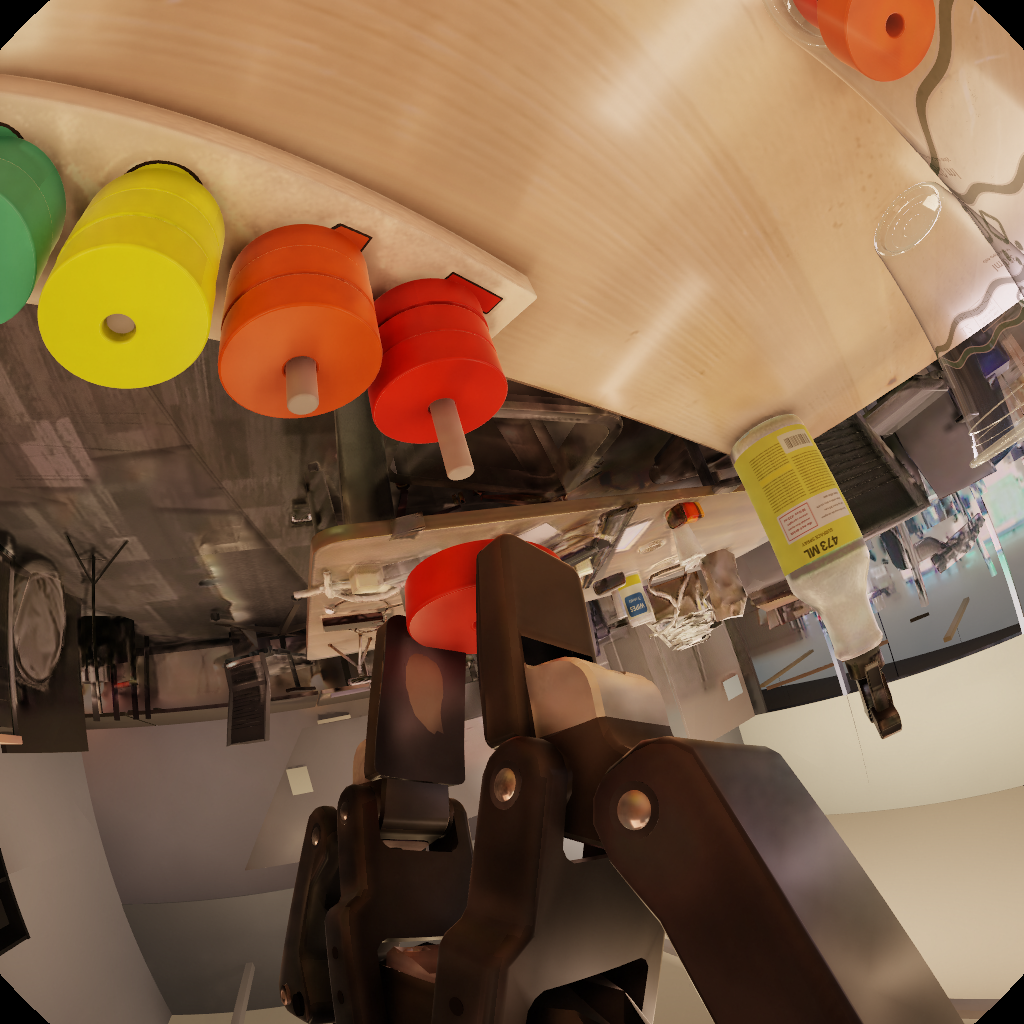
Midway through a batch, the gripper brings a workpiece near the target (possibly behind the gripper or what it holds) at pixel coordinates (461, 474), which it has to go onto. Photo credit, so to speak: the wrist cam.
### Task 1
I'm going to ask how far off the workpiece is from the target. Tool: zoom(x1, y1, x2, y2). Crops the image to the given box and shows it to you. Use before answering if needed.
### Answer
zoom(380, 420, 620, 660)
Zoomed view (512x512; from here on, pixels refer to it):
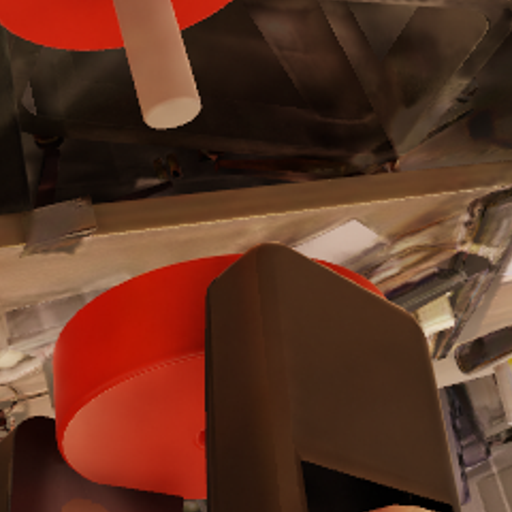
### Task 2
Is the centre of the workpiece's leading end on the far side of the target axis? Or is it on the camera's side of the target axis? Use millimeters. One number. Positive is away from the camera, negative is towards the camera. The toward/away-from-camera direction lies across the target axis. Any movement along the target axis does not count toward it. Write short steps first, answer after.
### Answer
Leading end at (224, 349), target at (173, 115)
Gap along the axis ≈ 27.4 mm
Pushed straight on, it lands at (160, 127)
Its miss has a component of 7.5 px away from the camera
Scale that way ≈ 3.81 px/mm
Offset = 7.5 / 3.81 = 2.0 mm
Answer: 2.0
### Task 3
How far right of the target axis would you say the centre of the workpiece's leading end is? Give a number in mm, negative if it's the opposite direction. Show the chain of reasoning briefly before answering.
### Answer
Leading end at (224, 349), target at (173, 115)
Gap along the axis ≈ 27.4 mm
Pushed straight on, it lands at (160, 127)
Its miss has a component of 15.5 px left
Scale that way ≈ 8.63 px/mm
Offset = 15.5 / 8.63 = 1.8 mm
Answer: -1.8
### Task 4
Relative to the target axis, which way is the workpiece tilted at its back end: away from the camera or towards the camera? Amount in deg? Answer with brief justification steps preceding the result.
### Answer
If it were straight, the workpiece would be seen about 77° from end-on
It's seen about 61° from end-on
Its back end leans 77 - 61 = 16° towards the camera, so its leading end points away from the camera
Answer: towards, 16°
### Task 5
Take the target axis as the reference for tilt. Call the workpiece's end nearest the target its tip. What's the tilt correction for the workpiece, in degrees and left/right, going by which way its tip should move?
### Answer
7° left
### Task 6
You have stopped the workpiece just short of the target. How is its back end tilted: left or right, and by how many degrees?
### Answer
Left, 7°
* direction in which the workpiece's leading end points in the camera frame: [-0.16, -0.78, 0.60]
